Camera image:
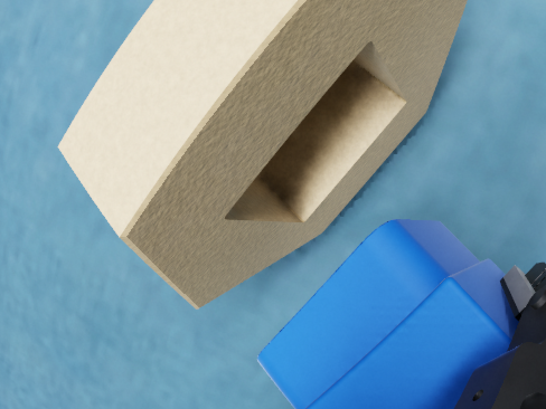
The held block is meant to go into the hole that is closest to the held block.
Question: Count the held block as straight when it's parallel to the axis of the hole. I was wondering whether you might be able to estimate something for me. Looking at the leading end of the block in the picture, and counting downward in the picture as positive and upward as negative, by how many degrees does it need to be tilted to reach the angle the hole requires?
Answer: +3°
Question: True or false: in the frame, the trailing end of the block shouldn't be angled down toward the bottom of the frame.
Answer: True
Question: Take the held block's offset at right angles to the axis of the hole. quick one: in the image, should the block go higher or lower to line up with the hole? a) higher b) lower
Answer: a
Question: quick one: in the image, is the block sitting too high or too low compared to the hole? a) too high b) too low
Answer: b
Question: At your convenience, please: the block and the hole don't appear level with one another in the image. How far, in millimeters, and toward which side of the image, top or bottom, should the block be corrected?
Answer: Toward the top, 26.7 mm
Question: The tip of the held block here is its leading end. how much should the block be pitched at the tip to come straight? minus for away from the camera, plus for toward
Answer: +7°
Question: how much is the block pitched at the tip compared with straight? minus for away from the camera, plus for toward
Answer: -7°
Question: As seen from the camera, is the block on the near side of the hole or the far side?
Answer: near
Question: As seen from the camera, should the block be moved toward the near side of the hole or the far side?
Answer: far
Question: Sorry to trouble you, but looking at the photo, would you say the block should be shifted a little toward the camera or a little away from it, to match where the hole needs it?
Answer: away
